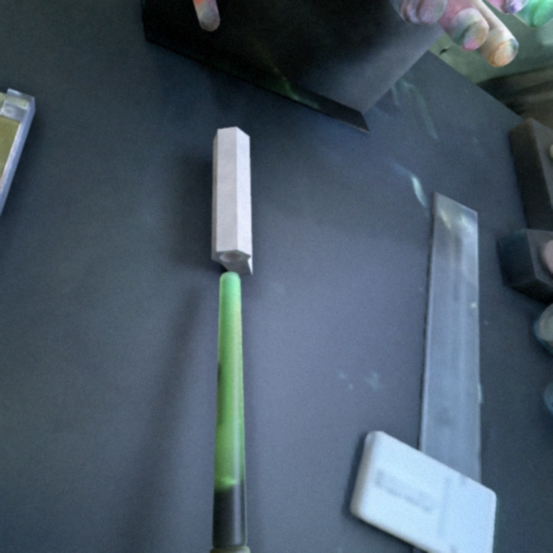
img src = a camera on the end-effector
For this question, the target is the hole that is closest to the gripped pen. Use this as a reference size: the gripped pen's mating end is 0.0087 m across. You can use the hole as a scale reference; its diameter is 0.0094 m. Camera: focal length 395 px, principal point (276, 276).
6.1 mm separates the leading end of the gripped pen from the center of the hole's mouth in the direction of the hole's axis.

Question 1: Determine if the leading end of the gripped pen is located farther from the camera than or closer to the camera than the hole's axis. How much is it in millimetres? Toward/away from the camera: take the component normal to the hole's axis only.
Farther, 3 mm
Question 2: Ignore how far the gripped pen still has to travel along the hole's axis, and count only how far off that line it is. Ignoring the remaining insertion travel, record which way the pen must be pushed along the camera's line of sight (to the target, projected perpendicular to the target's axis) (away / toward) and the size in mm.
Toward, 3 mm
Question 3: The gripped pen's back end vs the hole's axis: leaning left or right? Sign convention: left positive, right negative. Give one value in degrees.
0
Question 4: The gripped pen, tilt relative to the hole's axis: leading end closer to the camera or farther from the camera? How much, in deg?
Farther, 10°
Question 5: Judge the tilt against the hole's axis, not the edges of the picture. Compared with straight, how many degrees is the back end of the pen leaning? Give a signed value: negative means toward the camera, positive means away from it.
-10°
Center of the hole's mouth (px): (231, 257)
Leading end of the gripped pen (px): (230, 274)
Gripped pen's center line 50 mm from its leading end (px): (229, 401)
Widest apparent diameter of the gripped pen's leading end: 19 px
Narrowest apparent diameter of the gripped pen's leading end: 9 px
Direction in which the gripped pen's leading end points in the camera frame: [-0.06, -0.86, 0.51]
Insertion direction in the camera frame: [-0.04, -0.94, 0.35]
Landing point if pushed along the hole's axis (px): (230, 260)
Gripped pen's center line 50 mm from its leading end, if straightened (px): (230, 405)
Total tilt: 10°
